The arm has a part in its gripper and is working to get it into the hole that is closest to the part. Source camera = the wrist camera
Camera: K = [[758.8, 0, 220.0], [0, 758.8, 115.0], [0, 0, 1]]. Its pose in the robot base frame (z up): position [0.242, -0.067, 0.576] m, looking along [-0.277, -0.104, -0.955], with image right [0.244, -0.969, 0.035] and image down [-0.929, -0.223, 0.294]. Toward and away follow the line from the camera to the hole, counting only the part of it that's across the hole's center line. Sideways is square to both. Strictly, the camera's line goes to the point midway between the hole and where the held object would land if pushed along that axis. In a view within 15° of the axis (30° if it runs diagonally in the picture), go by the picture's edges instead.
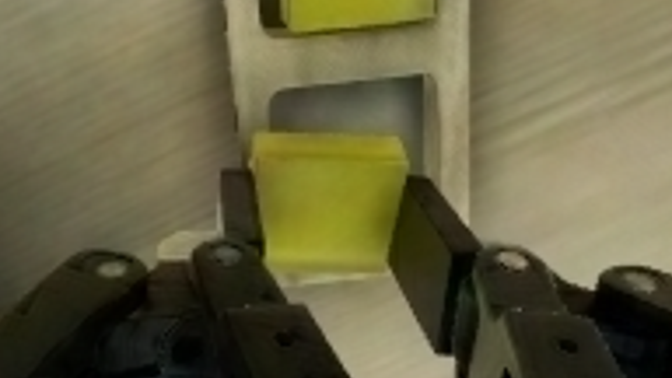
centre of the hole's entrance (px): (356, 162)
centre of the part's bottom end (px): (317, 190)
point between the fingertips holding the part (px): (318, 211)
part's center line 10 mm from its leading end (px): (323, 218)
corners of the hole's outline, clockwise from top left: (265, 90), (438, 72), (441, 228), (279, 246)
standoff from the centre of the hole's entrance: 5.0 mm
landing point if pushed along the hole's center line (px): (313, 182)

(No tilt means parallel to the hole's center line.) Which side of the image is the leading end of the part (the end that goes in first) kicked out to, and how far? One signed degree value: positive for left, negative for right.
-7°

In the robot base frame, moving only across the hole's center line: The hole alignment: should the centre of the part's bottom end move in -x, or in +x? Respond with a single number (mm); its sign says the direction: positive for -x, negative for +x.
-7.2

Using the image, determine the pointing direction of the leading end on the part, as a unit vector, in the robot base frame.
[0.25, 0.05, -0.97]

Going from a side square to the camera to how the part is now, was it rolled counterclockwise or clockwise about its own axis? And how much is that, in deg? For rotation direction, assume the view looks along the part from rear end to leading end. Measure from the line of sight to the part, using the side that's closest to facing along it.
17 degrees clockwise

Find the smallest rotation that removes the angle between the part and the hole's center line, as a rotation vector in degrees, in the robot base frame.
[-3, 14, 0]

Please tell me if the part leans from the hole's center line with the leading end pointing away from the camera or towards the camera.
towards

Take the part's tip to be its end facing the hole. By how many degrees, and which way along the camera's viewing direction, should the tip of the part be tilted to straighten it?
13° away from the camera

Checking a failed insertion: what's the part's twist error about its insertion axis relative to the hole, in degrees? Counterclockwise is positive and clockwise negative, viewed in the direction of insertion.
-9°

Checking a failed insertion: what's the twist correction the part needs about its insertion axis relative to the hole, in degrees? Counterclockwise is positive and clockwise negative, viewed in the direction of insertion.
9°
